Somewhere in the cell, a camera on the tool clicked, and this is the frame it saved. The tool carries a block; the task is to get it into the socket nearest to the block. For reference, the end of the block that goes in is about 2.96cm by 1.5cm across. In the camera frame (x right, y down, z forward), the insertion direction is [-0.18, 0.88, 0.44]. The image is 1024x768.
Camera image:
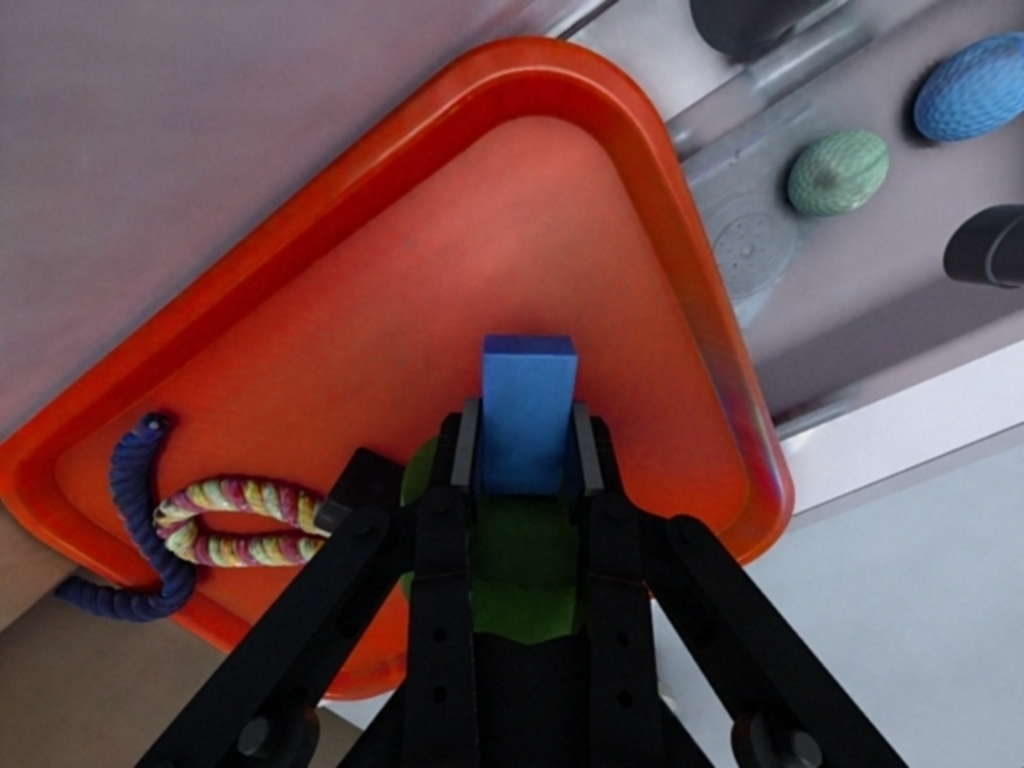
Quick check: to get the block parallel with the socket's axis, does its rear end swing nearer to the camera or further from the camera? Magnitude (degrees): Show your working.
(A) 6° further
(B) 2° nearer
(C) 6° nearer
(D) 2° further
If it were straight, the block would be seen about 50° from end-on
It's seen about 44° from end-on
Its rear end leans 50 - 44 = 6° nearer to the camera, so its leading end points further from the camera
=> A
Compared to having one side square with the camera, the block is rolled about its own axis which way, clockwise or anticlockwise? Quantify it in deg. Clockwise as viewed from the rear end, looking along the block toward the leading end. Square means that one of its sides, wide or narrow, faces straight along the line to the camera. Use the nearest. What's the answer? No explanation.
anticlockwise, 3°
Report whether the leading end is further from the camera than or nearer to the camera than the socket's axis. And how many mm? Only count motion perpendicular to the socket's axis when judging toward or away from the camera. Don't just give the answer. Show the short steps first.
Leading end at x=520, y=481, socket at x=518, y=483
Gap along the axis ≈ 3.3 mm
Pushed straight in, it lands at x=519, y=487
Its miss has a component of 4.1 px nearer to the camera
Scale that way ≈ 1.64 px/mm
Offset = 4.1 / 1.64 = 2.5 mm
=> nearer, 2.5 mm
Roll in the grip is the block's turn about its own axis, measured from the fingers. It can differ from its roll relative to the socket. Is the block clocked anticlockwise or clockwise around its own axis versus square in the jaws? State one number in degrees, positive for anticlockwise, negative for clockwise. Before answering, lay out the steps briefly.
Across its leading end, its midline runs from x=484, y=480 to x=557, y=482
Square in the fingers, that would run from x=484, y=480 to x=557, y=482
So it's rolled about 0°
=> 0
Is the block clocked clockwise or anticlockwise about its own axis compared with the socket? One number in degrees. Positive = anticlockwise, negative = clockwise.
1
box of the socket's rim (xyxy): [478, 464, 558, 504]
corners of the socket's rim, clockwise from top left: x=482, y=464, x=554, y=475, x=558, y=504, x=478, y=492
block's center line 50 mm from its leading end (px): x=526, y=373
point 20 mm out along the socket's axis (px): x=528, y=444
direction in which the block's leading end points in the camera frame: [-0.03, 0.86, 0.51]
